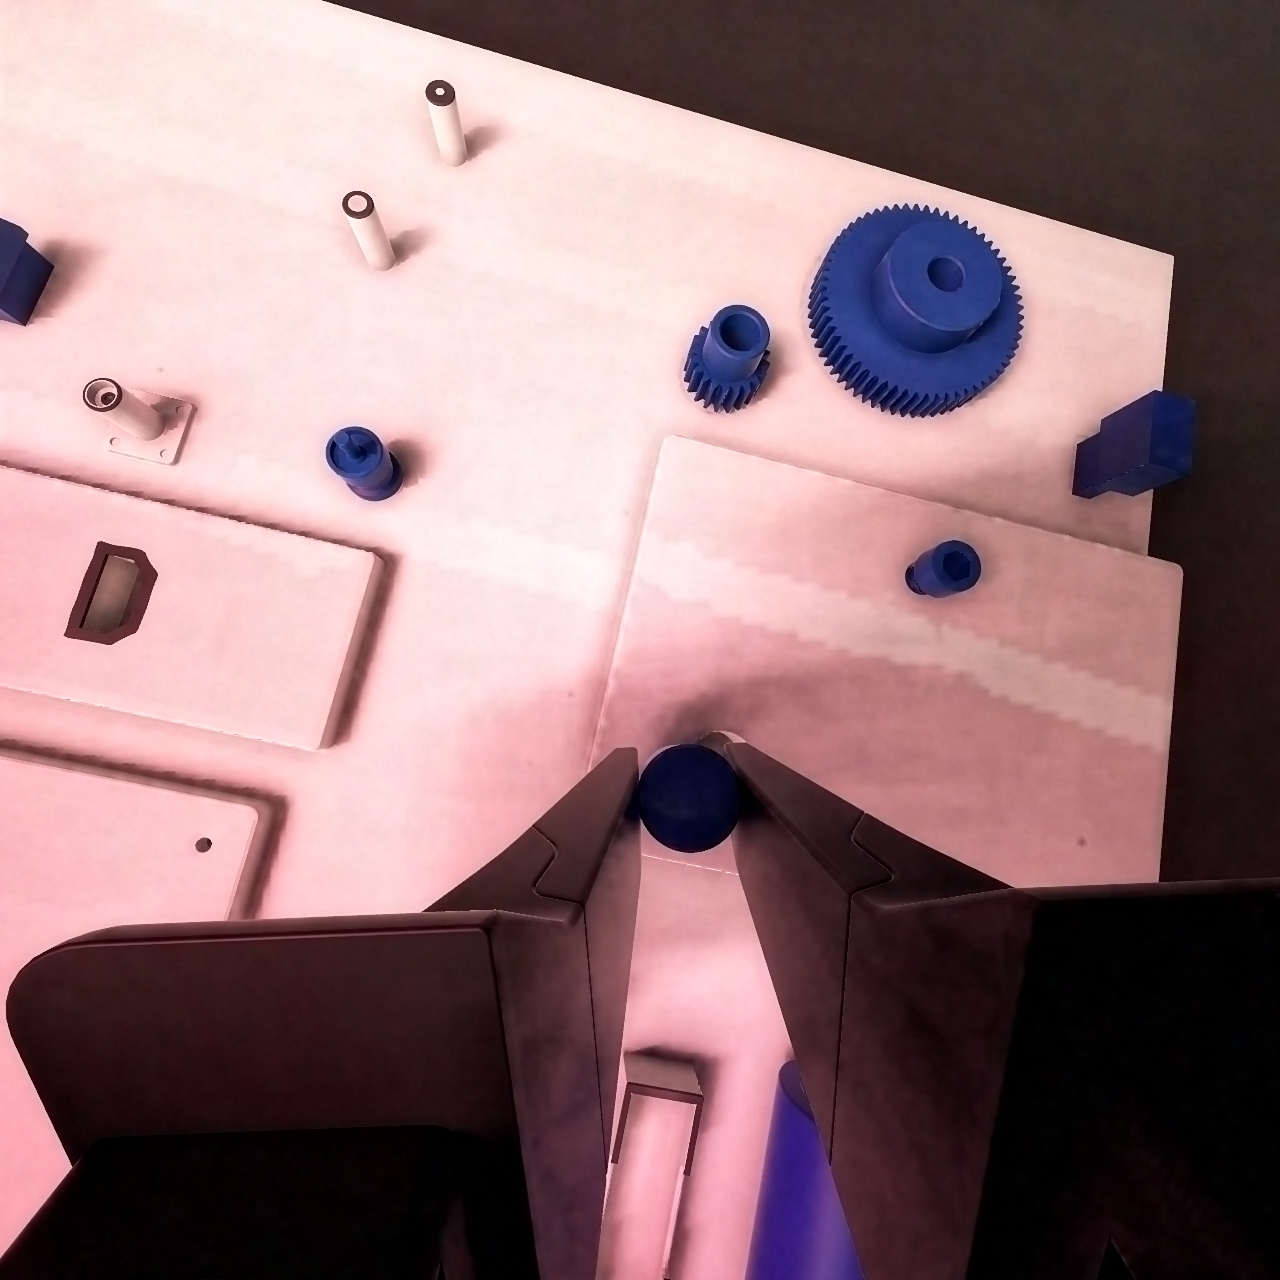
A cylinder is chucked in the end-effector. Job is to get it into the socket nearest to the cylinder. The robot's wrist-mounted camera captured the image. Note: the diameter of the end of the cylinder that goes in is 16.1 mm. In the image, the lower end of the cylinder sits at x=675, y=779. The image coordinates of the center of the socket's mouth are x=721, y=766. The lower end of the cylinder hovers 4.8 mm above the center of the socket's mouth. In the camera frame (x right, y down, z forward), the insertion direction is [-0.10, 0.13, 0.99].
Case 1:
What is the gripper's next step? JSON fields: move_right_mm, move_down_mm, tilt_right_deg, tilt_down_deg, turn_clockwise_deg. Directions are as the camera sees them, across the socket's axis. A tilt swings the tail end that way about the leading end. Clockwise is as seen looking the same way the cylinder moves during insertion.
{"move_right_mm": 12.2, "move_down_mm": -2.7, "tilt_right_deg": 7, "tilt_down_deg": 3, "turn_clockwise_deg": 0}
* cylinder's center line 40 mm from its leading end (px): x=684, y=791
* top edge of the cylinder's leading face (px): x=675, y=745
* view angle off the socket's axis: 14°
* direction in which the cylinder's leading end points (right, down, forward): [0.02, 0.18, 0.98]
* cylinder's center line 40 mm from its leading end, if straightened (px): x=714, y=805
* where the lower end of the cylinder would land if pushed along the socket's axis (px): x=672, y=777
